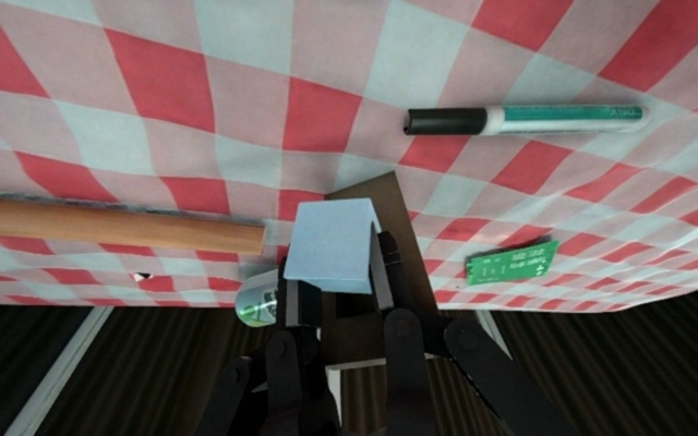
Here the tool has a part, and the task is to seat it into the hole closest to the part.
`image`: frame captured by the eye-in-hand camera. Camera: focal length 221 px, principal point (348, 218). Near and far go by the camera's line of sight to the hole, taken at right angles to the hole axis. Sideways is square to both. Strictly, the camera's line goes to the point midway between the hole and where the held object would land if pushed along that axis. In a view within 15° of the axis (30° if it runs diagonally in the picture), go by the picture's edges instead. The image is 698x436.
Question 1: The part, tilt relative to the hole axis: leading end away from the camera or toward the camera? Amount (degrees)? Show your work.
If it were straight, the part would be seen about 36° from end-on
It's seen about 22° from end-on
Its back end leans 36 - 22 = 14° toward the camera, so its leading end points away from the camera
Answer: Away, 14°

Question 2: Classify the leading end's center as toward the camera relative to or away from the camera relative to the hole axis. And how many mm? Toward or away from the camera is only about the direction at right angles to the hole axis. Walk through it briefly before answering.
Leading end at (349, 259), hole at (367, 275)
Gap along the axis ≈ 8.5 mm
Pushed straight in, it lands at (355, 266)
Its miss has a component of 15.4 px away from the camera
Scale that way ≈ 1.51 px/mm
Offset = 15.4 / 1.51 = 10.2 mm
Answer: Away, 10.2 mm

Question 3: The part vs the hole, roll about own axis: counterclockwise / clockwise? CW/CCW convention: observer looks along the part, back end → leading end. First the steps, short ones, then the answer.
Across its leading end, its midline runs from (346, 292) to (352, 229)
Matched to the hole, that would run from (354, 292) to (345, 230)
So it's rolled about 13° clockwise
Answer: Clockwise

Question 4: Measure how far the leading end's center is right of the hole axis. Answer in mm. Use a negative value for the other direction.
-1.9

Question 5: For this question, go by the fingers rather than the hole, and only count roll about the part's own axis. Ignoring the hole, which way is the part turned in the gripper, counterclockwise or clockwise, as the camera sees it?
It's turned clockwise in the gripper.

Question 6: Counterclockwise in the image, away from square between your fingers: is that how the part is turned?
No

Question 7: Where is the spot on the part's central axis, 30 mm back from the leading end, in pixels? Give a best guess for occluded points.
(332, 240)

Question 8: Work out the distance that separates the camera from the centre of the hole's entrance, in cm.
12.7 cm

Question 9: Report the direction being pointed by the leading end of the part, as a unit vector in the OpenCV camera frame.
[0.26, 0.44, 0.86]

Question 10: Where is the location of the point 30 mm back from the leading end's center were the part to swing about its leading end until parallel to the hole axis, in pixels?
(325, 229)
